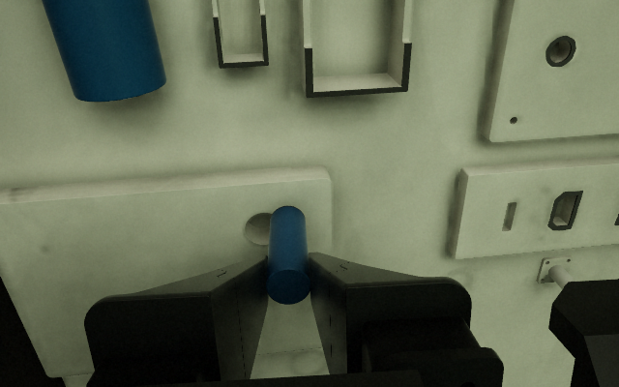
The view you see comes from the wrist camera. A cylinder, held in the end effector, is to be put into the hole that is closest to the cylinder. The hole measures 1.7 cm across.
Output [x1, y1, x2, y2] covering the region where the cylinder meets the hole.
[220, 210, 380, 370]
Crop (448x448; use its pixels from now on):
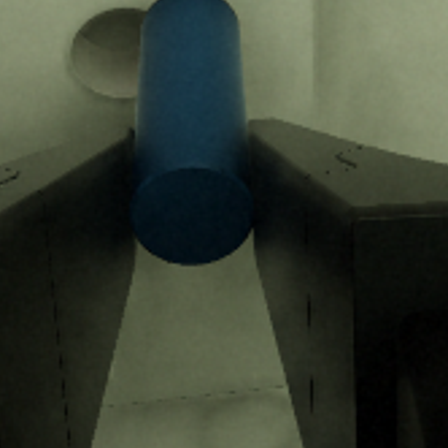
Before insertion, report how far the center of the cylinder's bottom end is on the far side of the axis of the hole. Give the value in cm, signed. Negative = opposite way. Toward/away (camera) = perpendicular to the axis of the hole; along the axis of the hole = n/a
-0.39
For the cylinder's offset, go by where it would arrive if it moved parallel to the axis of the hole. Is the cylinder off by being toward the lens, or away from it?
Toward the lens, 3.9 mm.
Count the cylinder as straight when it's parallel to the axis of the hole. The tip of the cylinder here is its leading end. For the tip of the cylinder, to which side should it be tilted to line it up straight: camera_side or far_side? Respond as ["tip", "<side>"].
["tip", "camera_side"]
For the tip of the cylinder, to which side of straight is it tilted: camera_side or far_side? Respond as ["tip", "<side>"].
["tip", "far_side"]
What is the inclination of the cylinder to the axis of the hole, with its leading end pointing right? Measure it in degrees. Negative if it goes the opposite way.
+4
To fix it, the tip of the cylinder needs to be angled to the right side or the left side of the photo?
It needs to be angled to the left side.
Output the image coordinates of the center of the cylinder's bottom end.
(190, 31)
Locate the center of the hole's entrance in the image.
(124, 53)
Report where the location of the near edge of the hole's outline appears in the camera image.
(119, 8)
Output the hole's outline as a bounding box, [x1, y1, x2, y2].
[71, 8, 177, 96]
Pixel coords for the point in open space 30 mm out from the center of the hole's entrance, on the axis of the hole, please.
(131, 171)
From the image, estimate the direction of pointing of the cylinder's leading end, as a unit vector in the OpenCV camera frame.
[-0.05, -0.42, 0.91]
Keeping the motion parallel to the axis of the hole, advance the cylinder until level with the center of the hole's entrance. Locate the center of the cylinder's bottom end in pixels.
(189, 26)
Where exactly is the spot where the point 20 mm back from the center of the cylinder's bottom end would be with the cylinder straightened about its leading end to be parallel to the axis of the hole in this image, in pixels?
(200, 104)
